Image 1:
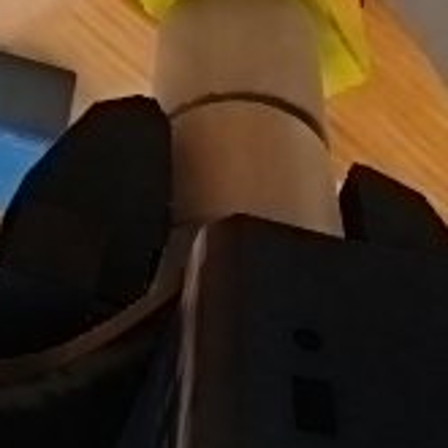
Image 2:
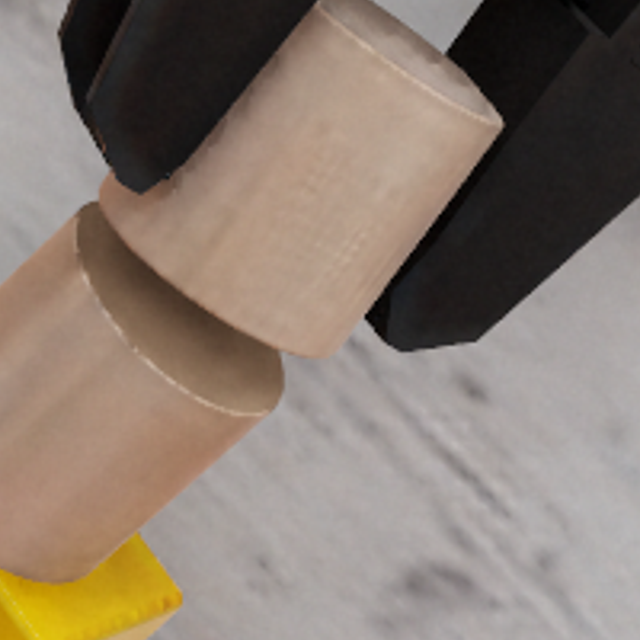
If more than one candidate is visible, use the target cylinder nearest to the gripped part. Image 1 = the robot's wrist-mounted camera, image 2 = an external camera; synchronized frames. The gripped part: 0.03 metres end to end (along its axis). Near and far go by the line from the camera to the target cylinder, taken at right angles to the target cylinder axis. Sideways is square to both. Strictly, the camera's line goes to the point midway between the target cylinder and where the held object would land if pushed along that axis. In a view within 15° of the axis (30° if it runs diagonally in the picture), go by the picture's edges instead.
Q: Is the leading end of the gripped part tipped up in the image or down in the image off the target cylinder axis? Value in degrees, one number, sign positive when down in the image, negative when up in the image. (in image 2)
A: 11

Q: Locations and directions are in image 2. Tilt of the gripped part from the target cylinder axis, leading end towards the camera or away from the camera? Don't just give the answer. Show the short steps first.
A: If it were straight, the gripped part would be seen about 65° from end-on
It's seen about 75° from end-on
Its back end leans 75 - 65 = 10° away from the camera, so its leading end points towards the camera
=> towards

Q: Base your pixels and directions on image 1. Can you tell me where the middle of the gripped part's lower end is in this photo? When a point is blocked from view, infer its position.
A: [236, 183]

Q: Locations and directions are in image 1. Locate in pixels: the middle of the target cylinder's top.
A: [237, 158]

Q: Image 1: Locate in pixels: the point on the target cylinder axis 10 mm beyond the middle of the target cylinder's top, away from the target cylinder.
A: [238, 206]

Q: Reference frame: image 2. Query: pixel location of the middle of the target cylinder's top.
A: [183, 304]

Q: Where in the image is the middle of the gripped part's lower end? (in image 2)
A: [216, 272]

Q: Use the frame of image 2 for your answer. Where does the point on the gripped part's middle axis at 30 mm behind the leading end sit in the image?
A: [389, 35]

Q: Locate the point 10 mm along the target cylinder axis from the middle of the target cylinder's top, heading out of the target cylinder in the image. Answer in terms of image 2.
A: [249, 242]

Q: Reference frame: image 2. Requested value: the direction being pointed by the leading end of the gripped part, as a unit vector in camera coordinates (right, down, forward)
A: [-0.60, 0.79, 0.16]

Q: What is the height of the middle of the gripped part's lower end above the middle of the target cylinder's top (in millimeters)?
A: 5.2 mm

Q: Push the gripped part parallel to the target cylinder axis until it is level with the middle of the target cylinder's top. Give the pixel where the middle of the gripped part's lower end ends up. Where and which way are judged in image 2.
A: [182, 304]

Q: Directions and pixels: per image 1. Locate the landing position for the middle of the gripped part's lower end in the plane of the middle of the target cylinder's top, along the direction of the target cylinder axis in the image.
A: [236, 159]
